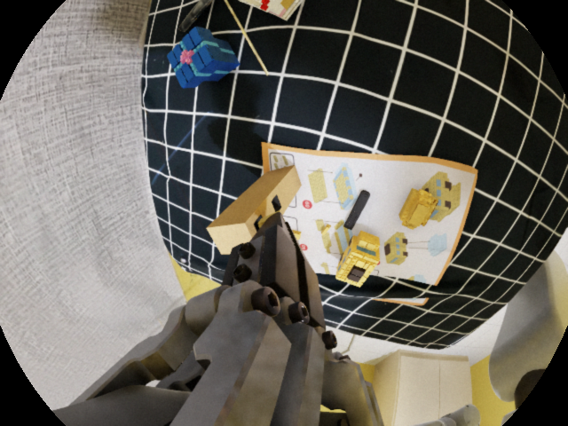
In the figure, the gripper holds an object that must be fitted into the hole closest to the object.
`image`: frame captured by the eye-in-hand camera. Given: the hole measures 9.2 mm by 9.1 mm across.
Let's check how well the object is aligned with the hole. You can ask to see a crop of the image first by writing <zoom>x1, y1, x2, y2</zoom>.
<zoom>210, 190, 310, 290</zoom>
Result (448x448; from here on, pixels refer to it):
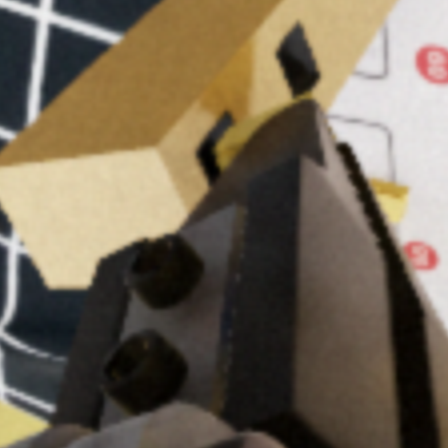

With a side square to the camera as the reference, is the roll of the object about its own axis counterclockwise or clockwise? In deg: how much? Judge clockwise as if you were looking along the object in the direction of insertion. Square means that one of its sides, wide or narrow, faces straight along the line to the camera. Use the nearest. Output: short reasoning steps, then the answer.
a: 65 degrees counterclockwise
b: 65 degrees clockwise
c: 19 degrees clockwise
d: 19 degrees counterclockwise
Across its leading end, its midline runs from (219, 141) to (252, 193)
Square to the camera, that would run from (223, 137) to (248, 197)
So it's rolled about 19° counterclockwise
So: d

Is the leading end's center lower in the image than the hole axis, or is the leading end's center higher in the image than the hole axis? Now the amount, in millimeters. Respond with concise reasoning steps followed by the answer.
Leading end at (236, 167), hole at (226, 162)
Gap along the axis ≈ 3.2 mm
Pushed straight in, it lands at (213, 170)
Its miss has a component of 6.4 px down in the image
Scale that way ≈ 8.15 px/mm
Offset = 6.4 / 8.15 = 0.8 mm
So: 0.8 mm lower

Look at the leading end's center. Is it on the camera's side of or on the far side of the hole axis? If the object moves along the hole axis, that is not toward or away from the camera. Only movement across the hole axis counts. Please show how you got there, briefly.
Leading end at (236, 167), hole at (226, 162)
Gap along the axis ≈ 3.2 mm
Pushed straight in, it lands at (213, 170)
Its miss has a component of 13.8 px towards the camera
Scale that way ≈ 4.49 px/mm
Offset = 13.8 / 4.49 = 3.1 mm
So: camera's side

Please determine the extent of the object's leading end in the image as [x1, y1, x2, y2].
[208, 126, 261, 210]

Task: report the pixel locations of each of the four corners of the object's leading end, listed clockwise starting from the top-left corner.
(229, 126), (261, 177), (243, 210), (208, 156)

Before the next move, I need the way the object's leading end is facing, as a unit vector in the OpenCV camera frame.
[-0.85, 0.36, 0.37]

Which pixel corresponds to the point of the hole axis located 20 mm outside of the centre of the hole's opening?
(374, 144)

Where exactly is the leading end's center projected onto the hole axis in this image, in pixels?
(248, 159)

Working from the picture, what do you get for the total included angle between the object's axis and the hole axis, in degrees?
14
